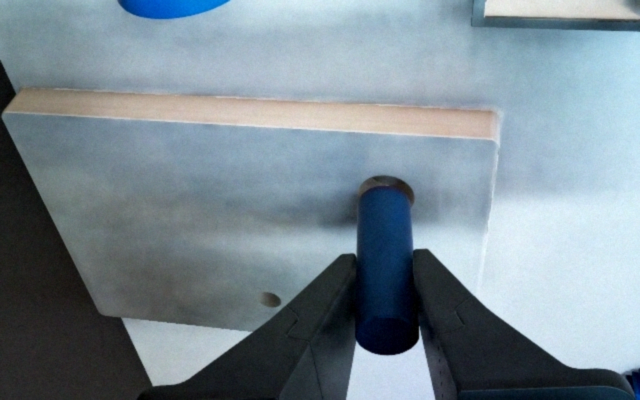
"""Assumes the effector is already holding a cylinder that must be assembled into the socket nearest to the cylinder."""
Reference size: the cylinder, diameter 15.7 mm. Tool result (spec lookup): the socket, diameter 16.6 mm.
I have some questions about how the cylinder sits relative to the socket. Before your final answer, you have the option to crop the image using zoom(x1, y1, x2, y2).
zoom(260, 100, 510, 350)
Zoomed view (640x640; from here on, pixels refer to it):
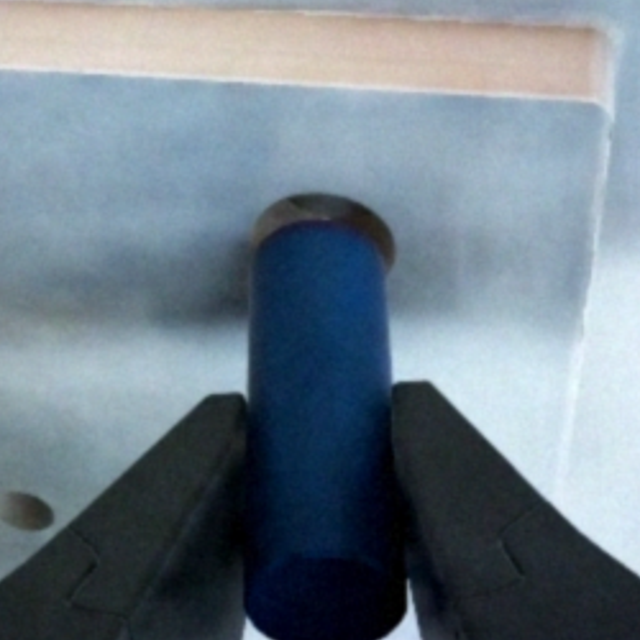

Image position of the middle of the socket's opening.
[322, 246]

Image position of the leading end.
[316, 268]

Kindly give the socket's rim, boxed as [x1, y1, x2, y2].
[251, 194, 394, 296]

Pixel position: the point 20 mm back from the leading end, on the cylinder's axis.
[320, 390]

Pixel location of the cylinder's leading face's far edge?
[309, 317]

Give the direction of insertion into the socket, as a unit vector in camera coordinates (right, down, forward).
[0.18, -0.70, 0.69]

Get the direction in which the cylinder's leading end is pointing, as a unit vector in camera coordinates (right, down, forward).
[0.05, -0.65, 0.75]

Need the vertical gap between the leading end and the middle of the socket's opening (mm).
3.1

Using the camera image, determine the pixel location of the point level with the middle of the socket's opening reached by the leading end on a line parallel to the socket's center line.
[319, 249]

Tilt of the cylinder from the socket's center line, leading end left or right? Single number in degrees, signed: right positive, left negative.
-7

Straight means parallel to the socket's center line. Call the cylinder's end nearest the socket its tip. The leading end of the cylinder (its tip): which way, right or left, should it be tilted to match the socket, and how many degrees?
Right, 7°

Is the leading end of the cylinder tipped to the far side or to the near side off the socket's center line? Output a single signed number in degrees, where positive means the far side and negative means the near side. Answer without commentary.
5

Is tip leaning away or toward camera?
away
